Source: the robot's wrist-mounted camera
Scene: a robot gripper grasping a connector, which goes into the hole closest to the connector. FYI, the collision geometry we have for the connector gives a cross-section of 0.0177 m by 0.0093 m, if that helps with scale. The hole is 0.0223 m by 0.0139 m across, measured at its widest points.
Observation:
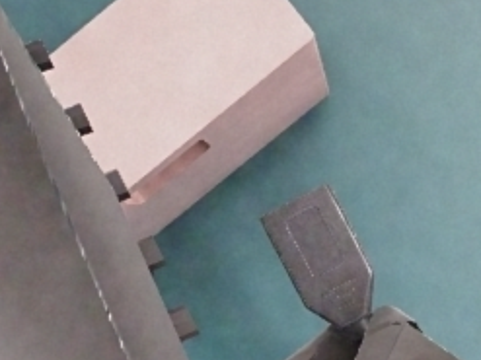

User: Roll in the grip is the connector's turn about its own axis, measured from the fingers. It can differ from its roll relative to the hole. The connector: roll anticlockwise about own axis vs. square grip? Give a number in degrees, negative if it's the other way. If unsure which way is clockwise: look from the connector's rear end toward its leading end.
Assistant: -15
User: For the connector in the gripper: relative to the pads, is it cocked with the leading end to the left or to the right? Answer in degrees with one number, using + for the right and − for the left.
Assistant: -4
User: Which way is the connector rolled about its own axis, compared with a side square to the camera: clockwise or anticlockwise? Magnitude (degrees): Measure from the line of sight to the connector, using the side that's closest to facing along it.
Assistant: 2° anticlockwise
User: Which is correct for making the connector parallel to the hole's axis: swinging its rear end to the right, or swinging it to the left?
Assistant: Right
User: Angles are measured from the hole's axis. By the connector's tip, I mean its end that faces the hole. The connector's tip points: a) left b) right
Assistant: b
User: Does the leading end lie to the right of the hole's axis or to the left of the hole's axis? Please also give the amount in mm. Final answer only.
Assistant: 18.2 mm right
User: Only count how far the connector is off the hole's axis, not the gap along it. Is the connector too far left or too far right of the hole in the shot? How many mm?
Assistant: Right, 18.2 mm
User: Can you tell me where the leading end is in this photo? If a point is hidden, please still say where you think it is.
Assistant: (294, 200)
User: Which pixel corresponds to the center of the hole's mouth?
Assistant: (169, 173)
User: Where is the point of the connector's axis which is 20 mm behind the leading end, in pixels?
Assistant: (334, 278)
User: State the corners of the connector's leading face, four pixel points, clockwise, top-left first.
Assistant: (257, 216), (327, 180), (329, 184), (262, 218)
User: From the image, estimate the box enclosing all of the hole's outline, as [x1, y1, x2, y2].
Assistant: [122, 138, 212, 205]
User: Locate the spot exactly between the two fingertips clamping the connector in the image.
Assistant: (367, 327)
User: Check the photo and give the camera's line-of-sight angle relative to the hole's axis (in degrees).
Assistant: 78
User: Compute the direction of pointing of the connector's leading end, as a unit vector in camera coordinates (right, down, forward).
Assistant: [-0.46, -0.89, -0.04]
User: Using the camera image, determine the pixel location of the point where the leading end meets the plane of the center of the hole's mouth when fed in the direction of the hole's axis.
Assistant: (231, 121)
